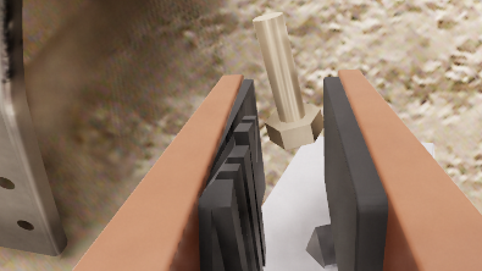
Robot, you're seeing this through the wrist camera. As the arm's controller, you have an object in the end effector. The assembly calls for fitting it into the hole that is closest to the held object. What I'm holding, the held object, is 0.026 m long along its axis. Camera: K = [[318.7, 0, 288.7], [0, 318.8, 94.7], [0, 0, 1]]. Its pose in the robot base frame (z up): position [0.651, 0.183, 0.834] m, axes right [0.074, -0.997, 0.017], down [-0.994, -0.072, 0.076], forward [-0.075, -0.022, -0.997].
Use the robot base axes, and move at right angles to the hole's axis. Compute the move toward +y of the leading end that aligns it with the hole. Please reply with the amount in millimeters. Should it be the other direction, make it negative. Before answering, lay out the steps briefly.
Move to the right ≈ 2.6 mm, along [0.30, -0.95, 0.01]
Move further from the camera ≈ -3.1 mm, along [0.32, 0.09, -0.94]
y: 2.6 × -0.95 + -3.1 × 0.09 = -2.7 mm
Final answer: -2.7
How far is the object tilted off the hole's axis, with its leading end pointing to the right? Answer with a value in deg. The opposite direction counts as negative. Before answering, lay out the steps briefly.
Leading end at [296, 133]
20 mm back along its center line: [275, 47]
If it were straight, that would be at [275, 46]
The difference has a component of 0.8 px to the left
At about 5.14 px/mm, that's 0.8 / 5.14 = 0.2 mm
Its rear end leans asin(0.2 / 20) = 1° that way, so its leading end points to the right
Final answer: 1
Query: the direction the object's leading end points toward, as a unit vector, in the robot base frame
[-0.90, -0.29, -0.33]
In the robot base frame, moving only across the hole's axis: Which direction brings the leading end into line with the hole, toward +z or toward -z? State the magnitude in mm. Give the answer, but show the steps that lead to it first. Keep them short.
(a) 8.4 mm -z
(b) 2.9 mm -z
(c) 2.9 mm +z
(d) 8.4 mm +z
Move to the right ≈ 2.6 mm, along [0.30, -0.95, 0.01]
Move further from the camera ≈ -3.1 mm, along [0.32, 0.09, -0.94]
z: 2.6 × 0.01 + -3.1 × -0.94 = 2.9 mm
Final answer: c
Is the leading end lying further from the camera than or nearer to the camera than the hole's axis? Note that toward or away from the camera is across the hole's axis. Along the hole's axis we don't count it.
further
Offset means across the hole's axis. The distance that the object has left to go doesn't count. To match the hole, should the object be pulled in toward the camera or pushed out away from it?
Pulled in
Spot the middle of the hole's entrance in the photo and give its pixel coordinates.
[334, 243]
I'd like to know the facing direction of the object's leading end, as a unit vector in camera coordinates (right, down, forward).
[0.22, 0.89, 0.40]
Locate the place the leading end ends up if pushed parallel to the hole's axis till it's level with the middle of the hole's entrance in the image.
[321, 235]
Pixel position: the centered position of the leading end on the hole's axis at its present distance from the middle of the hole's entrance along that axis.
[310, 138]
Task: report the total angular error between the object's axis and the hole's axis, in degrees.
0 deg
